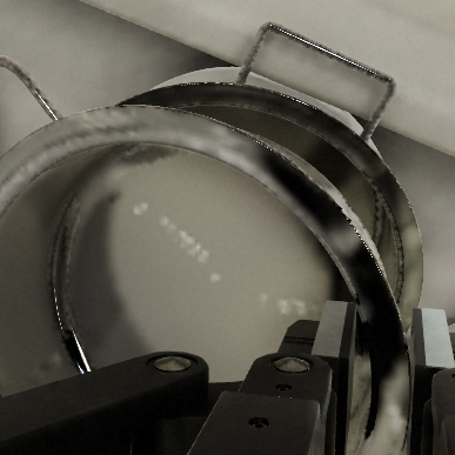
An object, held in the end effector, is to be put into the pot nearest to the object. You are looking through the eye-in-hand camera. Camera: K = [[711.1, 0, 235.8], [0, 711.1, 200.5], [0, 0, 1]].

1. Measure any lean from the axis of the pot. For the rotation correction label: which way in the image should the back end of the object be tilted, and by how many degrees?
Right, 15°

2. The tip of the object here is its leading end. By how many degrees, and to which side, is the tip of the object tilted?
15° to the right

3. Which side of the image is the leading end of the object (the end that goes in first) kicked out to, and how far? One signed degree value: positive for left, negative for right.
-15°

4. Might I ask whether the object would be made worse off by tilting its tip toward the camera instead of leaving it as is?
No

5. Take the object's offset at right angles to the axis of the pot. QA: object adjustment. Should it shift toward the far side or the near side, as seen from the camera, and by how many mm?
Far side, 1.1 mm

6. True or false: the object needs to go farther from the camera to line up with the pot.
True
